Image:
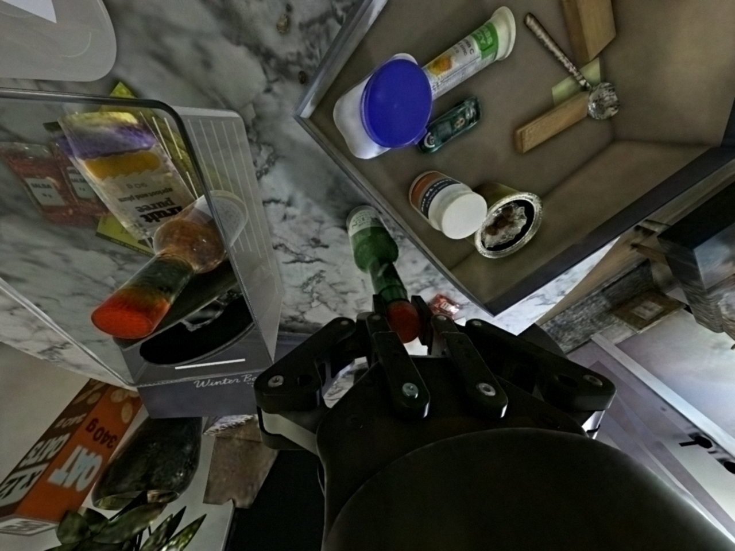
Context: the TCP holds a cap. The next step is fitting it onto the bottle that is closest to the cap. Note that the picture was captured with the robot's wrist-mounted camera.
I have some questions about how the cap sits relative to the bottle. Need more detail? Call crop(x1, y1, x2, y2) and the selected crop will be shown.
crop(350, 280, 450, 380)
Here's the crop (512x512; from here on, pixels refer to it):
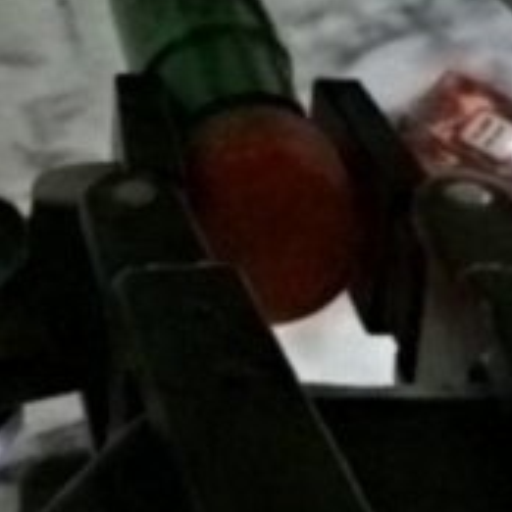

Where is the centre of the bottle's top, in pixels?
(238, 149)

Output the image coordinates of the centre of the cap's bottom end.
(250, 187)

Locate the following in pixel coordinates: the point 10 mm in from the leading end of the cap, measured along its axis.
(264, 224)

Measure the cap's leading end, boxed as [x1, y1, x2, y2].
[160, 104, 340, 267]

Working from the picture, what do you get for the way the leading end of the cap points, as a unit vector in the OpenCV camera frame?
[-0.04, -0.30, 0.95]

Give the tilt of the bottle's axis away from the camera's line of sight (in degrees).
48

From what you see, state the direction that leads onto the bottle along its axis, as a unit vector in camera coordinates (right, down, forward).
[-0.16, -0.58, 0.80]

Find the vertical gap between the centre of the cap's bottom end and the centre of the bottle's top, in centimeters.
0.8

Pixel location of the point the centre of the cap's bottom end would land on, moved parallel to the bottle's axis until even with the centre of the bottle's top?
(236, 149)

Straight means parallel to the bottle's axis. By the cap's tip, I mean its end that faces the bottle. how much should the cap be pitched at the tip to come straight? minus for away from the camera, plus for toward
+19°

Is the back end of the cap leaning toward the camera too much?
Yes
